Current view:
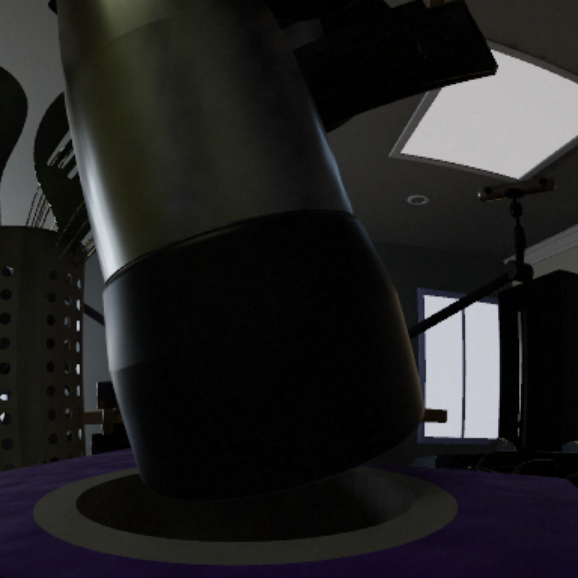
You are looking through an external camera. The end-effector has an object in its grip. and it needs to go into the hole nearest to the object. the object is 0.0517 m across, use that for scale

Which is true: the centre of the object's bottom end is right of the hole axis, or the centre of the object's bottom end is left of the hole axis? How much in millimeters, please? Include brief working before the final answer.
Leading end at (281, 437), hole at (245, 488)
Gap along the axis ≈ 7.8 mm
Pushed straight in, it lands at (281, 480)
Its miss has a component of 36.6 px right
Scale that way ≈ 5.71 px/mm
Offset = 36.6 / 5.71 = 6.4 mm
Final answer: 6.4 mm right
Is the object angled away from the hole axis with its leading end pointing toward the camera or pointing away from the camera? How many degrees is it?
11° away
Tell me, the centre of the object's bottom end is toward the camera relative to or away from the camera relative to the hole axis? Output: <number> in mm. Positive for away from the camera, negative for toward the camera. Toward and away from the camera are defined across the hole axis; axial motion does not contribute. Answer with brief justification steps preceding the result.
Leading end at (281, 437), hole at (245, 488)
Gap along the axis ≈ 7.8 mm
Pushed straight in, it lands at (281, 480)
Its miss has a component of 7.7 px away from the camera
Scale that way ≈ 1.11 px/mm
Offset = 7.7 / 1.11 = 6.9 mm
Final answer: 6.9
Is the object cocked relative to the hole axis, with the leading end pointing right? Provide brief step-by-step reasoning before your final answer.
Leading end at (281, 437)
50 mm back along its center line: (206, 170)
If it were straight, that would be at (278, 180)
The difference has a component of 70.2 px left
At about 5.58 px/mm, that's 70.2 / 5.58 = 12.6 mm
Its tail end leans asin(12.6 / 50) = 15° that way, so its leading end points right
Final answer: yes
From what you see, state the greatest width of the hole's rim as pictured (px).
339
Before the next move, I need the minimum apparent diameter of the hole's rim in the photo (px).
78
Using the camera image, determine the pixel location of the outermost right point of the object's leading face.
(417, 405)
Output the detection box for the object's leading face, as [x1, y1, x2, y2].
[145, 395, 426, 506]
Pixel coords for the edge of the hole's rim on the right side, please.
(406, 487)
